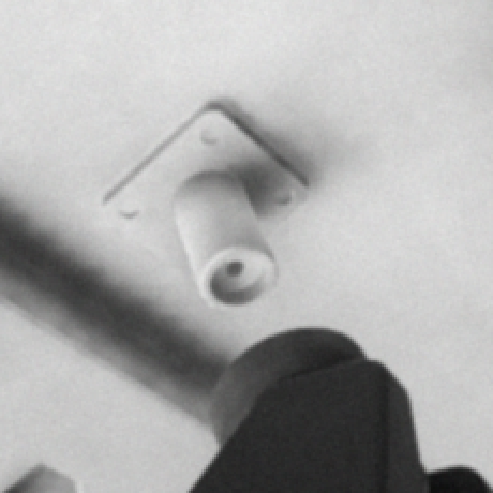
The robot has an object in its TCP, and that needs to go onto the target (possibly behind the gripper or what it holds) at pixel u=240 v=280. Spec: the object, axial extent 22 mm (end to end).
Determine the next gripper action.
Tilt the object's back end 3° left, pivoting on its leading end. Move the object 3.5 mm to the far side. Then guide it straight on.

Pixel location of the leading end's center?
(289, 392)

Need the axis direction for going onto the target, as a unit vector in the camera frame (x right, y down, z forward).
[-0.33, -0.53, 0.78]

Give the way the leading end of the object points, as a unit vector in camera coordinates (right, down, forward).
[-0.38, -0.50, 0.78]

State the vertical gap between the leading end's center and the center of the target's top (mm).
21.2 mm

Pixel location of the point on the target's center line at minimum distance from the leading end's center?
(295, 420)

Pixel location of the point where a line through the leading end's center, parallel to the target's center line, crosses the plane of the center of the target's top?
(233, 253)
